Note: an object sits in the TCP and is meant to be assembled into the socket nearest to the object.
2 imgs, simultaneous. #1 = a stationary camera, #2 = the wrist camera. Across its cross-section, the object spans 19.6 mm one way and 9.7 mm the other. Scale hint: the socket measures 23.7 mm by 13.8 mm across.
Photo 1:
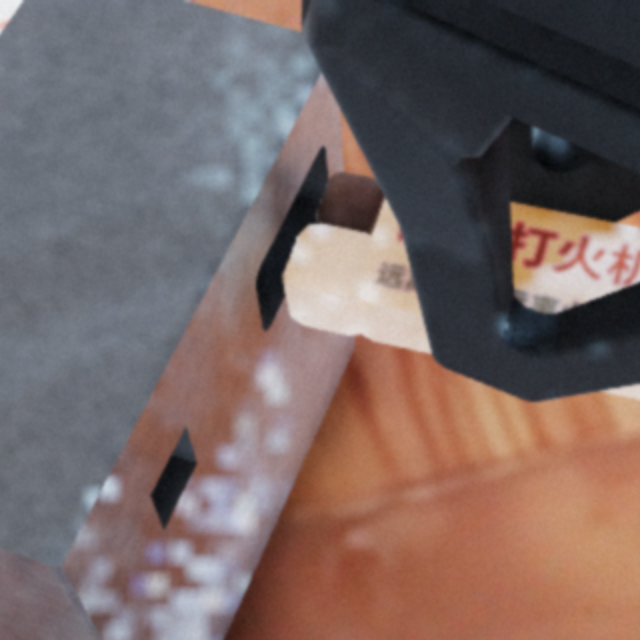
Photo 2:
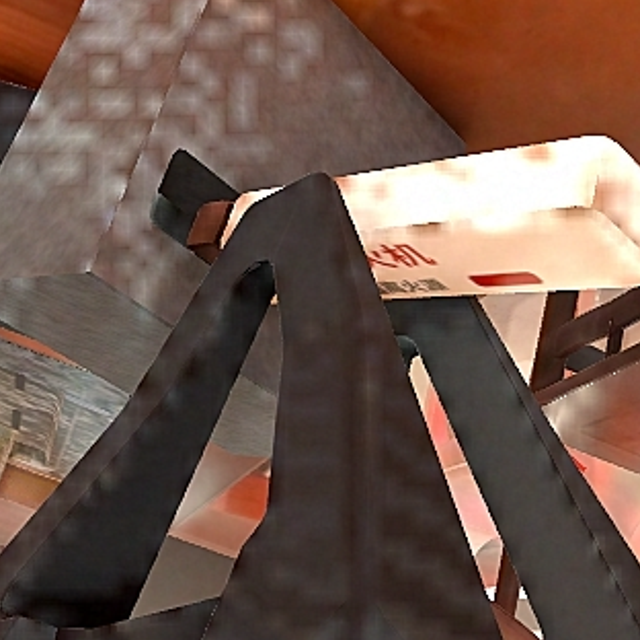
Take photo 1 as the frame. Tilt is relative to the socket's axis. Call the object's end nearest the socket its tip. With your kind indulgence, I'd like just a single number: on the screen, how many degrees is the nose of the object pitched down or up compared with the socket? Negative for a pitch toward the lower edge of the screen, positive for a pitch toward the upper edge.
-5°

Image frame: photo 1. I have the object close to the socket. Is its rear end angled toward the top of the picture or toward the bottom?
Top

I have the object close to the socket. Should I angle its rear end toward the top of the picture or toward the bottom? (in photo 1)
Bottom

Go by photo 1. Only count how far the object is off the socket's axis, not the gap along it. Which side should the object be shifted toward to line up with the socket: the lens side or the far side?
the far side
